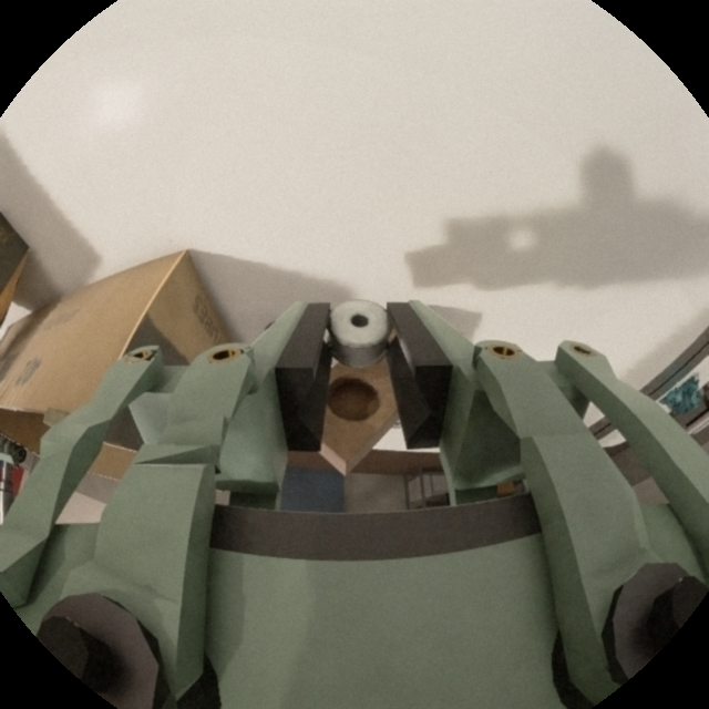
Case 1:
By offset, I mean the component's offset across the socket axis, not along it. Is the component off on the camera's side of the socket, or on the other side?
the other side
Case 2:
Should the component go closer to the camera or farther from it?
Closer
